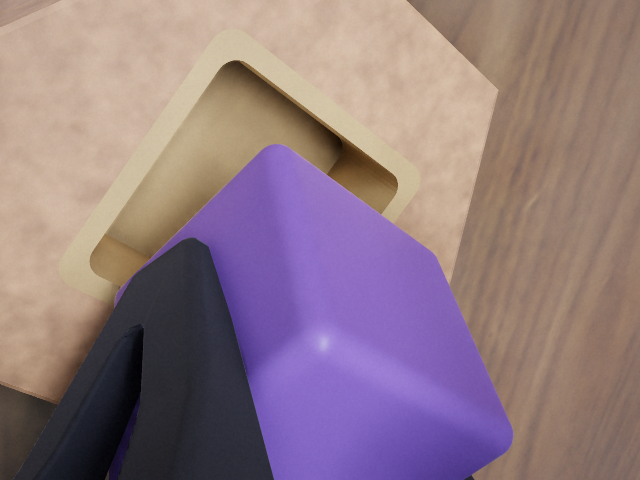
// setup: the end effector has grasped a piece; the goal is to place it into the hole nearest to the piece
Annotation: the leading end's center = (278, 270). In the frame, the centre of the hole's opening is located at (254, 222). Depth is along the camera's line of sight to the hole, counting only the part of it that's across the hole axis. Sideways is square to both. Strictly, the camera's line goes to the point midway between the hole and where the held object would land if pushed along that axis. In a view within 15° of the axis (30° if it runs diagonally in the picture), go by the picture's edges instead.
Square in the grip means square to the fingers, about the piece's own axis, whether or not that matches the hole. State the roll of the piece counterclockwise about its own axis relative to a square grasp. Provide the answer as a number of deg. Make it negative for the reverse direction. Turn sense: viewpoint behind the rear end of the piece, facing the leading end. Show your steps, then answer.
Across its leading end, its midline runs from (204, 336) to (362, 197)
Square in the fingers, that would run from (202, 335) to (363, 198)
So it's rolled about 1° counterclockwise
Answer: 1
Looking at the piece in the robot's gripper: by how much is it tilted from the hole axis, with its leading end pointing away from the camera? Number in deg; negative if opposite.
-6
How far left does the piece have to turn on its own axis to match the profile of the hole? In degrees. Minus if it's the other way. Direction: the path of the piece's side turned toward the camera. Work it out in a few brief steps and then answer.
Across its leading end, its midline runs from (204, 336) to (362, 197)
Matched to the hole, that would run from (205, 336) to (361, 196)
So it's rolled about 1° right
Answer: 1
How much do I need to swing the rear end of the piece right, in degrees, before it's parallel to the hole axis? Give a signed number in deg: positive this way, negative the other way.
19
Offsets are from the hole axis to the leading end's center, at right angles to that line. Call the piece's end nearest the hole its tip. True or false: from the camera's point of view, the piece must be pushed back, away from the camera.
False
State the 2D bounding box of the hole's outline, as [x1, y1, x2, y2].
[81, 51, 404, 359]
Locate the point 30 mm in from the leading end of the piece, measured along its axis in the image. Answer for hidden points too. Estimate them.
(307, 410)
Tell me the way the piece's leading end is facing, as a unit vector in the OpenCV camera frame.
[-0.18, -0.65, 0.74]
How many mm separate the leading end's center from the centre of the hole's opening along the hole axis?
8.1 mm
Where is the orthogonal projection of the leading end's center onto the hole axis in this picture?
(270, 240)
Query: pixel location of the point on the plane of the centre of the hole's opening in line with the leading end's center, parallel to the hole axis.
(263, 251)
